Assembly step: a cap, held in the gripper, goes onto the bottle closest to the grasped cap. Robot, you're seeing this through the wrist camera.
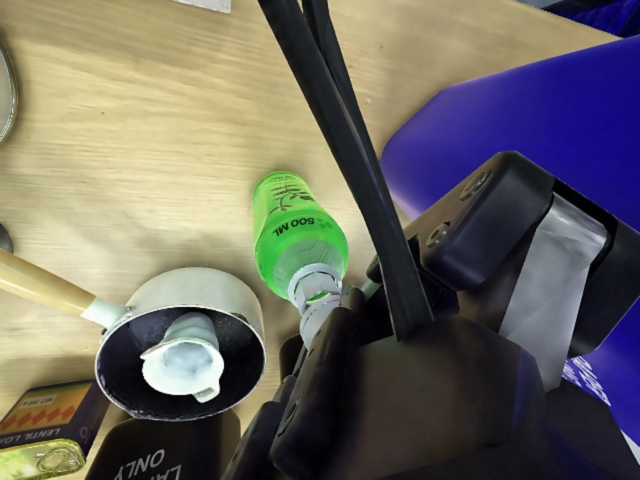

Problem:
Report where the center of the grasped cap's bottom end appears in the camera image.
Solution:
(328, 321)
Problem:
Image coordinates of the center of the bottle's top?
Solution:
(323, 309)
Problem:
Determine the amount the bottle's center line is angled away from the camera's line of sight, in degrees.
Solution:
41°
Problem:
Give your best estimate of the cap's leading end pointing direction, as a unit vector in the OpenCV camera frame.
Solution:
[-0.37, -0.34, 0.86]
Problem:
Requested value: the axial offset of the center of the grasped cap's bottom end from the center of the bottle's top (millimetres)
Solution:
8.6 mm
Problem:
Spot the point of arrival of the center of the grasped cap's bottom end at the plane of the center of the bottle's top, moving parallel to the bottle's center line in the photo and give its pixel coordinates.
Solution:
(323, 310)
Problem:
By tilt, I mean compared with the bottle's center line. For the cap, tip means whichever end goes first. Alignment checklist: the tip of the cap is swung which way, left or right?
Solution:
left
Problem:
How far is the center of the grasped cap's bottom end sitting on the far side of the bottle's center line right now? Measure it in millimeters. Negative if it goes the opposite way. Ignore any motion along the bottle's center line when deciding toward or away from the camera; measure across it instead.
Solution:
+0.6
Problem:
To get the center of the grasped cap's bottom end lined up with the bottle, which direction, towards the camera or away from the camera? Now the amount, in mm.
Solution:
Towards, 0.6 mm
